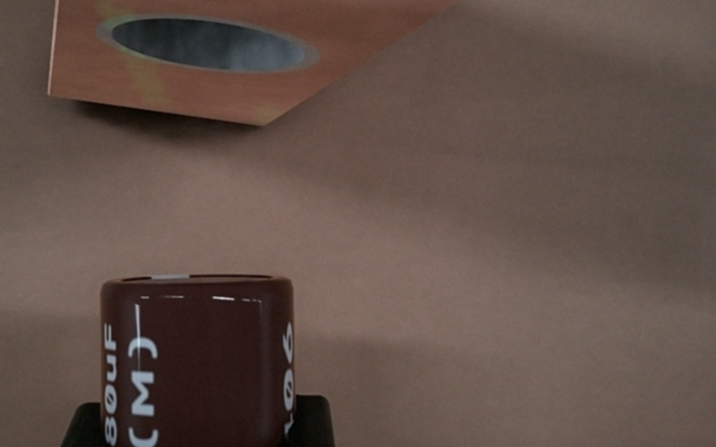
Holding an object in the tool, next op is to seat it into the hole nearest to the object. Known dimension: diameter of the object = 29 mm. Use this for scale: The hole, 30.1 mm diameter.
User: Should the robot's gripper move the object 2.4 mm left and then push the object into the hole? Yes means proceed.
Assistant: No. Swing the object's back end 7.2° left and 3.7° closer to the camera, pivoting on its leading end. Then make that move, and guide it straight in.
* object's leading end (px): (197, 277)
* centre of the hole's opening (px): (208, 46)
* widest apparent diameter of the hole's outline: 195 px
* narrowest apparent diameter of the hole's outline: 46 px
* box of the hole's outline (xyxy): [111, 18, 304, 70]
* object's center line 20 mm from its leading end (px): (199, 412)
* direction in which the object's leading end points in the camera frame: [-0.02, -1.00, 0.07]
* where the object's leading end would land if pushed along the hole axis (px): (223, 47)
